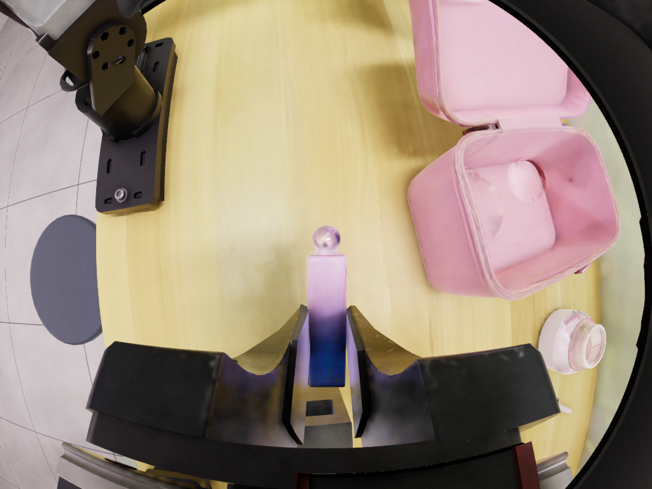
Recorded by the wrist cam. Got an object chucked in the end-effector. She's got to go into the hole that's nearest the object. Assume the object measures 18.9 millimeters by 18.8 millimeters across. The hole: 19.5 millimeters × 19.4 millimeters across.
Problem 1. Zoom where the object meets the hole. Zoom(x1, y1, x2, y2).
zoom(270, 240, 480, 450)
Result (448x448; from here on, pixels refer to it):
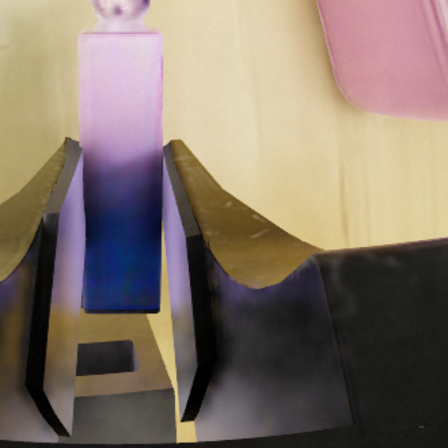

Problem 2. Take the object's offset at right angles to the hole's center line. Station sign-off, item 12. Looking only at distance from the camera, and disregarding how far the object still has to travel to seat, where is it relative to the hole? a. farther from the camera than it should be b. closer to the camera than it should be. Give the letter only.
a

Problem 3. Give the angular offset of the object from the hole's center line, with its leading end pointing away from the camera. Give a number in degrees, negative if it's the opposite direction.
8

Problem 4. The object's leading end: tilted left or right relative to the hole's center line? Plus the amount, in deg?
3 degrees left

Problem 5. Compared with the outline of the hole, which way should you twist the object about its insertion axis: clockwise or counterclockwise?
Twist it counterclockwise.

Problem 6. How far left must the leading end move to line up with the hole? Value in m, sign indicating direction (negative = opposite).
0.0072

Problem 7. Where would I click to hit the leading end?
(121, 297)

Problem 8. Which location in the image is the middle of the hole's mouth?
(97, 357)

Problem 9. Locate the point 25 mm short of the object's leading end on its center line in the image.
(121, 207)

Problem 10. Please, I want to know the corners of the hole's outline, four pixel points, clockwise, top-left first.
(58, 344), (132, 339), (141, 370), (58, 377)

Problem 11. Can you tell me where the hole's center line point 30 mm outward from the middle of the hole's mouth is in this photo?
(89, 247)

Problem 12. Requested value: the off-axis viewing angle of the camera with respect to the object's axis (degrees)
62

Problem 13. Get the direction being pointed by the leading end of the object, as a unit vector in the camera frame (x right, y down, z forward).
[0.01, 1.00, 0.04]

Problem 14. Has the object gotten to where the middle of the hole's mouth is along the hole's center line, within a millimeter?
no

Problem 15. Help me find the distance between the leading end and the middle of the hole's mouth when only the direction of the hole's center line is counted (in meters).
0.0140

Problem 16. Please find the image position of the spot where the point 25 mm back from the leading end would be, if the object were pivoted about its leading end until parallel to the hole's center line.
(115, 204)

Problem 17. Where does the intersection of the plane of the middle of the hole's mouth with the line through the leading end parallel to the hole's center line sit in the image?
(125, 345)
